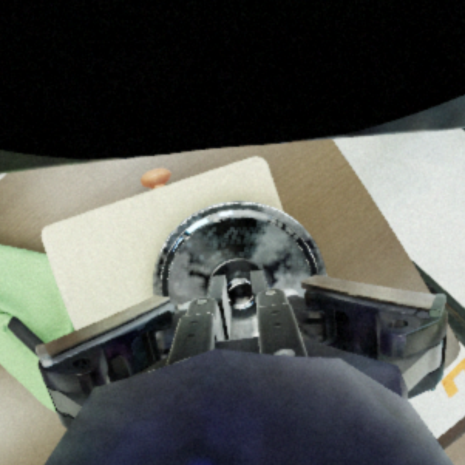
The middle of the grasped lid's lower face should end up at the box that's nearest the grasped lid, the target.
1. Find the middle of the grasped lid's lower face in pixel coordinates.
(240, 288)

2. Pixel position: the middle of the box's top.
(184, 316)

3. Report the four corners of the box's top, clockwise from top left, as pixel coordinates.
(37, 228), (264, 152), (337, 379), (126, 433)

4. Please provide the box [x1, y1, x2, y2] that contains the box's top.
[37, 152, 337, 433]

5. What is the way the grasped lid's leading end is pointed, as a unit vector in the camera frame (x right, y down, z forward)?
[-0.05, 0.07, 1.00]

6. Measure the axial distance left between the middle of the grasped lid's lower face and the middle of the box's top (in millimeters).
7.5 mm

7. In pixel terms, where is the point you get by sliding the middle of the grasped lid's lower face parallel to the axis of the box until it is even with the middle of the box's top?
(239, 284)

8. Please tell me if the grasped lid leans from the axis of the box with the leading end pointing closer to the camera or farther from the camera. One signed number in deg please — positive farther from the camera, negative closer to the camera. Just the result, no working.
0.8

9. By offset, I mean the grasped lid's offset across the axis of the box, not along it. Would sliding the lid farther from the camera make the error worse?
No

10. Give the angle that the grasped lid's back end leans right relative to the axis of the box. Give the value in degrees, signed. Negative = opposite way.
-0.7

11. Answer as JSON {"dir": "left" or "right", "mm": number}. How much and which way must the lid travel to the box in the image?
{"dir": "left", "mm": 28.0}
